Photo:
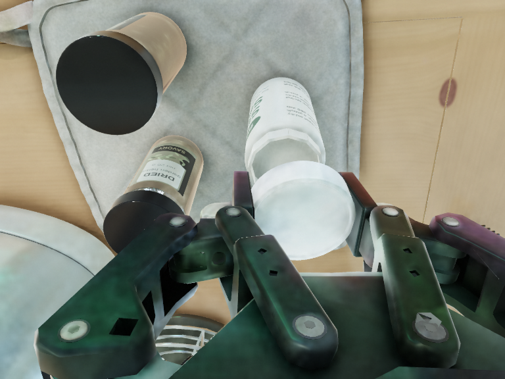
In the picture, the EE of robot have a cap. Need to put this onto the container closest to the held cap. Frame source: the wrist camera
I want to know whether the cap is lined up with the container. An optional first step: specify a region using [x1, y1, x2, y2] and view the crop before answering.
[200, 70, 400, 270]
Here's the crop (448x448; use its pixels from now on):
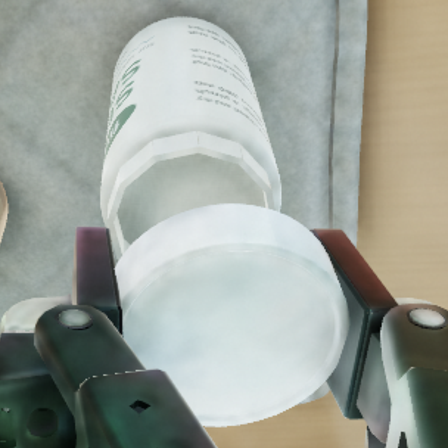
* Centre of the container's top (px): (192, 225)
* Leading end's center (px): (220, 300)
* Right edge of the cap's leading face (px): (334, 282)
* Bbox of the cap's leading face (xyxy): [105, 202, 333, 383]
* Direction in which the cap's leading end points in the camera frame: [-0.05, -0.58, 0.81]
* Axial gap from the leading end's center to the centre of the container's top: 29.3 mm
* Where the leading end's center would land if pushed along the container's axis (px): (209, 223)
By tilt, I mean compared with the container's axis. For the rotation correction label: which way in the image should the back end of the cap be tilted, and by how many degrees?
Left, 3°
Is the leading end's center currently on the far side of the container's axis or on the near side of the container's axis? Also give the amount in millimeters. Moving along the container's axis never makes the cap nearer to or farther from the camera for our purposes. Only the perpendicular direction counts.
0.0 mm
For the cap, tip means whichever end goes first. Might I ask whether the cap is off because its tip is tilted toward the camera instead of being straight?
Yes
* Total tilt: 6 degrees
